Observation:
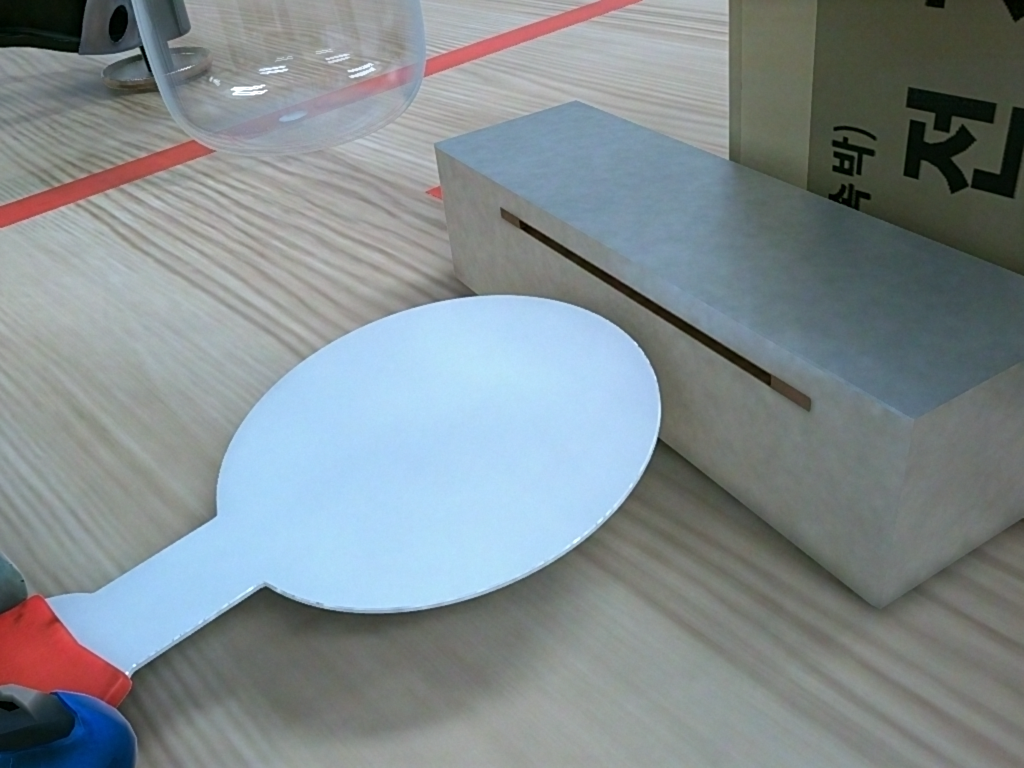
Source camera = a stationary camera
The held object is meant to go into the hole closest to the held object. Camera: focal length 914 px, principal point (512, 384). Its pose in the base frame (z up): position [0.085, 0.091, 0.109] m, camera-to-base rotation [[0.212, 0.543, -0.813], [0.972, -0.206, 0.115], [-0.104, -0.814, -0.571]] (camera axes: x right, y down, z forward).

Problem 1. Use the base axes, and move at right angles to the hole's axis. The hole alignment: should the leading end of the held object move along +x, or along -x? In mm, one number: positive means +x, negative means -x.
-2.1

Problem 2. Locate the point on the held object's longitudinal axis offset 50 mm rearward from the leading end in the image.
(358, 473)

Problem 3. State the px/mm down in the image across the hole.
5.7

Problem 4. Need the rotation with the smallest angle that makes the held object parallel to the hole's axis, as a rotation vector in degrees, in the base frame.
[-6, -2, -6]

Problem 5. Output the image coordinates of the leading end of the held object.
(602, 319)

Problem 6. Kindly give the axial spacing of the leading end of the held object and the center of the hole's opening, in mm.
6.4 mm

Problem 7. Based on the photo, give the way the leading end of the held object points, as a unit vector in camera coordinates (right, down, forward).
[0.79, -0.50, 0.36]

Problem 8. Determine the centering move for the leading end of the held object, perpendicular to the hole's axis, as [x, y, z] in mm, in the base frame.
[-2.1, -0.7, 2.6]

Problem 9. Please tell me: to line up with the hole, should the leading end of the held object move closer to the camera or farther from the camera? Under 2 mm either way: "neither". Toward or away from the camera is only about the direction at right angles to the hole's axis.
neither

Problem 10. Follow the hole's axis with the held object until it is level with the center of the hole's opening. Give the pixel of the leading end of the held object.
(632, 306)

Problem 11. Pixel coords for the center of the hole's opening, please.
(624, 289)

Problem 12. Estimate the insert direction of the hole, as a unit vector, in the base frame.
[-0.31, 0.95, 0.00]

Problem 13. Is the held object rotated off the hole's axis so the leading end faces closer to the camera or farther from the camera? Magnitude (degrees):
farther, 1 deg

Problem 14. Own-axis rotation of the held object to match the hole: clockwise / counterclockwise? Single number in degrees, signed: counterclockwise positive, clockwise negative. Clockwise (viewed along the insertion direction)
0
